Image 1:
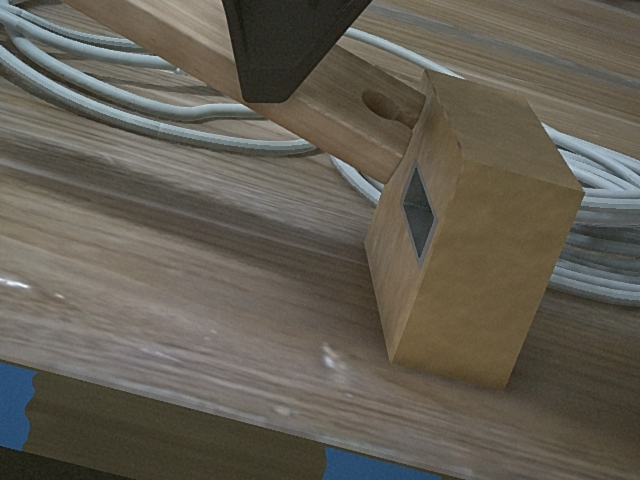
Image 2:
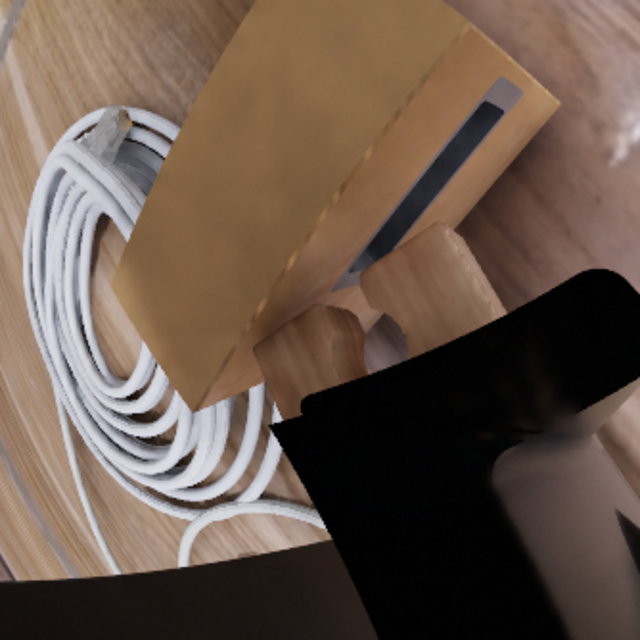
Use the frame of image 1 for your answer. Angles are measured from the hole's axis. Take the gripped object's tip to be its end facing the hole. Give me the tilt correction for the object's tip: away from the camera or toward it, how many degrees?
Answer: Away from the camera, 7°
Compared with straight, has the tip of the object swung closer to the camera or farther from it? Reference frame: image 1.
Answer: closer
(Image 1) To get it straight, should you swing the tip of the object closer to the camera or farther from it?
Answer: farther
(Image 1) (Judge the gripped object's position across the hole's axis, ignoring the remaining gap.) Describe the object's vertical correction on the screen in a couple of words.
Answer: Move it down
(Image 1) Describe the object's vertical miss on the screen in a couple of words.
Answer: Too far up
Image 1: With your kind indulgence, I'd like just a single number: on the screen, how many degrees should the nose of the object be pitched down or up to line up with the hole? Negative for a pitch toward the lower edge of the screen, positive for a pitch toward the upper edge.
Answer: +14°
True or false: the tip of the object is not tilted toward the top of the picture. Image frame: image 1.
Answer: True
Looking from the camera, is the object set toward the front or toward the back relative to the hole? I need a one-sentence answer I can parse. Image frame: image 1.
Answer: It is set toward the back.
